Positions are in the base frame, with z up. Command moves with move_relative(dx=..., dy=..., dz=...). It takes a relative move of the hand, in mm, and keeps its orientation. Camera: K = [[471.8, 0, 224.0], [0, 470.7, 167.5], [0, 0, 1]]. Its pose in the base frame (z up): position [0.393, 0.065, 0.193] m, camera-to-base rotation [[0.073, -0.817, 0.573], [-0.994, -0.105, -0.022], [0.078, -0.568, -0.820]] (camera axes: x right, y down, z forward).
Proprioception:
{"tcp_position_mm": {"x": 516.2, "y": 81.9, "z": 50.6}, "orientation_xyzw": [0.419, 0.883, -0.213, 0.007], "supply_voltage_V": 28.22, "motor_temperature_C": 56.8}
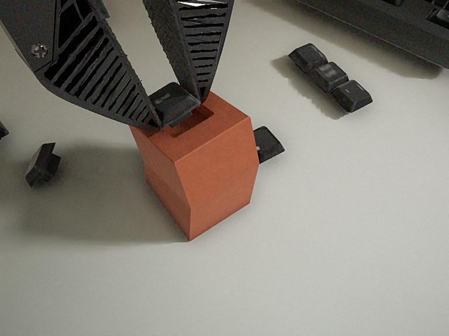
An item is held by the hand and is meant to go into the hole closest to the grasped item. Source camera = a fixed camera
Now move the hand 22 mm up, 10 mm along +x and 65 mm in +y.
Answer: move_relative(dx=10.0, dy=65.0, dz=22.0)
